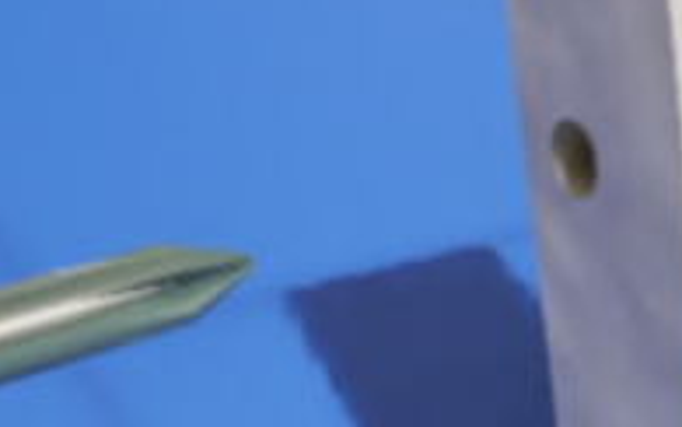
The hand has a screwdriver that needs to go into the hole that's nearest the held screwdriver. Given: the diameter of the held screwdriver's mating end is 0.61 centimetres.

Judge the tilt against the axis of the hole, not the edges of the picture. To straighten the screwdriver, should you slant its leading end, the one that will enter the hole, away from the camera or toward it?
away
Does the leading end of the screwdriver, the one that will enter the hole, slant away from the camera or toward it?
toward
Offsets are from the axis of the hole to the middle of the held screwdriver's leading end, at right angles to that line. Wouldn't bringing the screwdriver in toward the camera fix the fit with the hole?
No
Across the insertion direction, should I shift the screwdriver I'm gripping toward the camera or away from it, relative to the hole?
I should shift it away from the camera.
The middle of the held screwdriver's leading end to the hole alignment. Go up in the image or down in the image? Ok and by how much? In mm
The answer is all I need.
2.7 mm up
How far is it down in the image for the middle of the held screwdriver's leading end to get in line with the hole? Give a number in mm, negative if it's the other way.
-2.7
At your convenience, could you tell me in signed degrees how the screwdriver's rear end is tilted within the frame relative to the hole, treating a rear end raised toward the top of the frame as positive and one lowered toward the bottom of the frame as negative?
-5°
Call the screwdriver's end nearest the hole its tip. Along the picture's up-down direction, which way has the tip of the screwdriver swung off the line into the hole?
Upward
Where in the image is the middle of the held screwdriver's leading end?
[249, 261]
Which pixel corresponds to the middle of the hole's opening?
[573, 159]
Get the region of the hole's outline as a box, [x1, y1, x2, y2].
[550, 118, 596, 199]
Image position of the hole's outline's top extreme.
[564, 118]
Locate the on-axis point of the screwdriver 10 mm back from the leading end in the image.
[98, 307]
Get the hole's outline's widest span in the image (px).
83
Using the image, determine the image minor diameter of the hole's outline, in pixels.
43
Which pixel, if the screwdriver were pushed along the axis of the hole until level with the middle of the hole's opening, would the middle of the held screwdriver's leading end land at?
[591, 188]
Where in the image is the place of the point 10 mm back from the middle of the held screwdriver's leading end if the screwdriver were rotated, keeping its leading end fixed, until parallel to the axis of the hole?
[97, 293]
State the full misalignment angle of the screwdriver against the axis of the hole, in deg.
6
